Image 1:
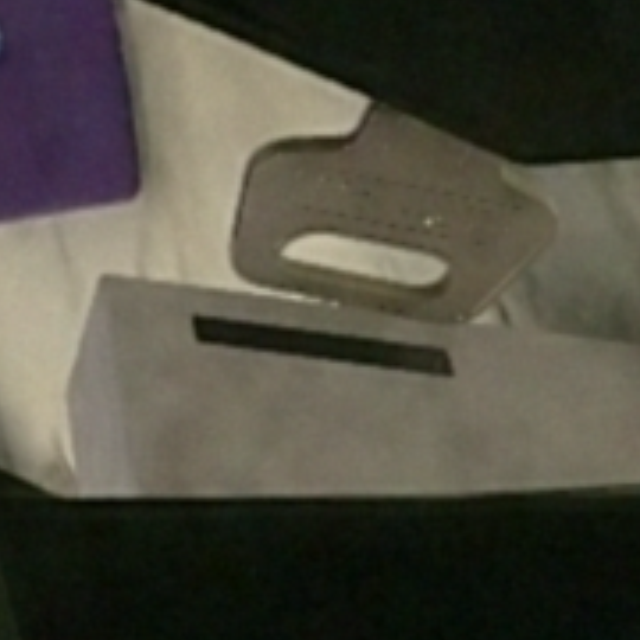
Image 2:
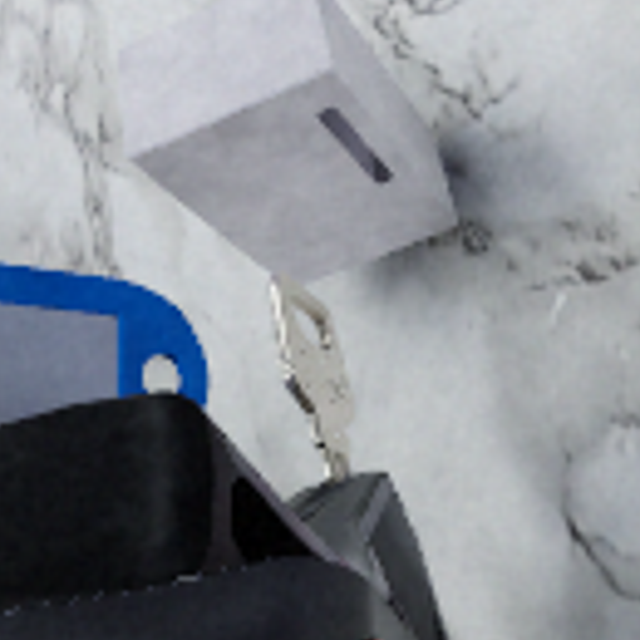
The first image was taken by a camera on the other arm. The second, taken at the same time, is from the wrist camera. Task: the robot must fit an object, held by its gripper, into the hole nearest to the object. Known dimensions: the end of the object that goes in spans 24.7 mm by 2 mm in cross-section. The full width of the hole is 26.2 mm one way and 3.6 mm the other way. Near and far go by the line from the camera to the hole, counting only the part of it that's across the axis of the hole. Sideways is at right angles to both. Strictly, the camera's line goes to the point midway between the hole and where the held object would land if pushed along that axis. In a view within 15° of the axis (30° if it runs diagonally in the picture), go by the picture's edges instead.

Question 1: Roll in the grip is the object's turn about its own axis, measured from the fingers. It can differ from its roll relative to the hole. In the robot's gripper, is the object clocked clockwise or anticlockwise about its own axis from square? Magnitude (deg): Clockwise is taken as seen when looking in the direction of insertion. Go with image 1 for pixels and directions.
1° anticlockwise
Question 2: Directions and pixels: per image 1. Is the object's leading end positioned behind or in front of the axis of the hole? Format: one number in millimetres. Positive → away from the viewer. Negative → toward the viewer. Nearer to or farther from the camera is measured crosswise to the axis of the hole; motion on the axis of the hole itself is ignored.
-14.1
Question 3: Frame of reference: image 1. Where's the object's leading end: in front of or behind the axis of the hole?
In front
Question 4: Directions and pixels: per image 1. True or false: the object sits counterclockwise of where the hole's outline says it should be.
False.
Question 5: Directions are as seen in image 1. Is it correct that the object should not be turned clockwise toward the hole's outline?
Yes
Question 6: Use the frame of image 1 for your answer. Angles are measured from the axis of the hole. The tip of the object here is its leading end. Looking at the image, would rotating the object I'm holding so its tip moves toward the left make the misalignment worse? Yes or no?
Yes
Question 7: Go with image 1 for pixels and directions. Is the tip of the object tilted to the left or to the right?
The tip is tilted to the left.
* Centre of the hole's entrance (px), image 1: (320, 345)
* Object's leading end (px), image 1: (342, 298)
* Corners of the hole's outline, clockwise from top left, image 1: (189, 313), (446, 348), (456, 378), (195, 342)
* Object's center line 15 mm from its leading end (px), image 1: (398, 200)
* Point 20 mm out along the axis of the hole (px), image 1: (369, 228)
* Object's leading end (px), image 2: (298, 289)
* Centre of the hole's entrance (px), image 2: (357, 147)
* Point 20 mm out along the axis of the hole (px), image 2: (382, 249)
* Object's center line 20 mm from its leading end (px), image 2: (324, 411)
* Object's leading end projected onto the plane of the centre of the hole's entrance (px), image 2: (274, 157)
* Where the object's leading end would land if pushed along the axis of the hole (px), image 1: (280, 445)
